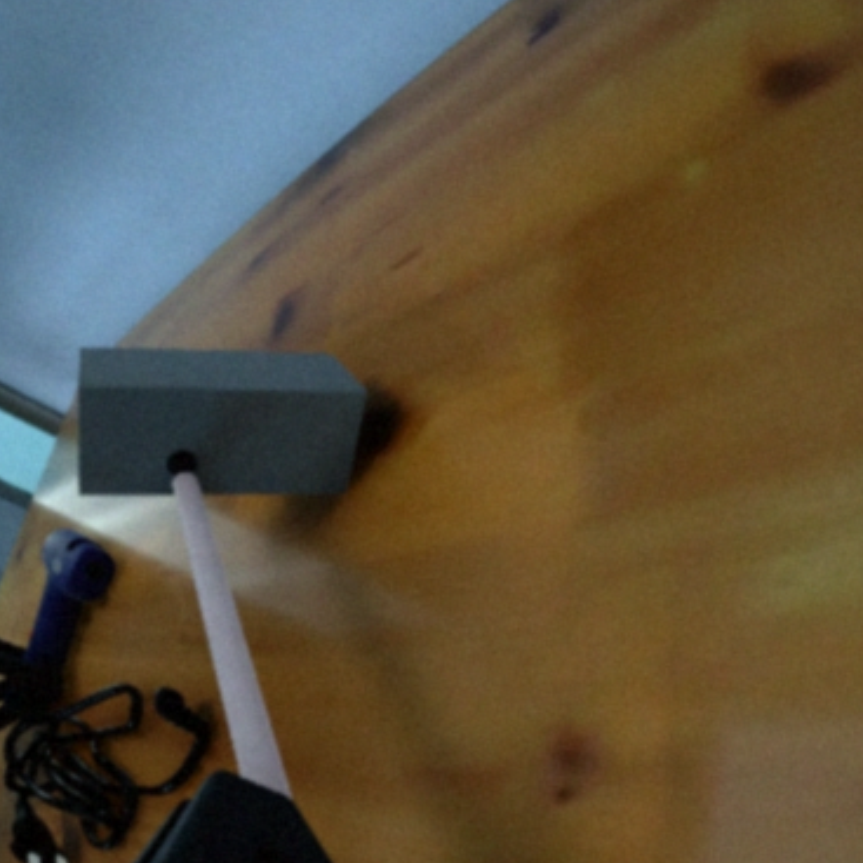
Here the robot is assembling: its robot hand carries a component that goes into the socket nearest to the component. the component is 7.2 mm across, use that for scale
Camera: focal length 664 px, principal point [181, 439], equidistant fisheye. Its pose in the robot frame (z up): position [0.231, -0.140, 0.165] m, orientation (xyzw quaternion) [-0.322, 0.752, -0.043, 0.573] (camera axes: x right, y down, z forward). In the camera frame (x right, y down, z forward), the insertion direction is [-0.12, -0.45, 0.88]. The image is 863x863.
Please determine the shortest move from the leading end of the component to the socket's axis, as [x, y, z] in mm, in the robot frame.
[-0.1, -4.2, 3.6]

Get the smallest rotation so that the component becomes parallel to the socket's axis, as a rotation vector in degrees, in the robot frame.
[0, 0, -1]

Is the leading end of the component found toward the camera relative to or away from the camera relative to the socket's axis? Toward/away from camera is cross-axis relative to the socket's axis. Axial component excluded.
Away

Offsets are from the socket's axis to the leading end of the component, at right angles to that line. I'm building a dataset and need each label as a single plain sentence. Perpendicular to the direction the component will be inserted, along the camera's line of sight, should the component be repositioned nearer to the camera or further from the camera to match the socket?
It should be repositioned nearer to the camera.

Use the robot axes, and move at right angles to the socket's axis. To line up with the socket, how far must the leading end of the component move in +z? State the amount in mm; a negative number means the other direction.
+3.6

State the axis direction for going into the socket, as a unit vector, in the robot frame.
[1.00, -0.02, 0.00]

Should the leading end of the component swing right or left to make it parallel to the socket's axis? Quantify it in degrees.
0 deg
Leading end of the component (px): [184, 482]
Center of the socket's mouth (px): [181, 464]
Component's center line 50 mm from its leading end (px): [214, 592]
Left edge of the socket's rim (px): [166, 467]
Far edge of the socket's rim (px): [185, 477]
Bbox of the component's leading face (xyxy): [172, 471, 197, 493]
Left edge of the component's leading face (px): [172, 485]
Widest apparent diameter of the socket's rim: 31 px
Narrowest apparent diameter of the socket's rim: 27 px
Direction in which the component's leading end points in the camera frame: [-0.13, -0.44, 0.89]
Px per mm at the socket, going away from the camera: 3.1
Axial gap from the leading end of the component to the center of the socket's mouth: 1.0 mm
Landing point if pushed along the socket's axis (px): [184, 480]
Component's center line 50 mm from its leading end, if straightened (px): [213, 595]
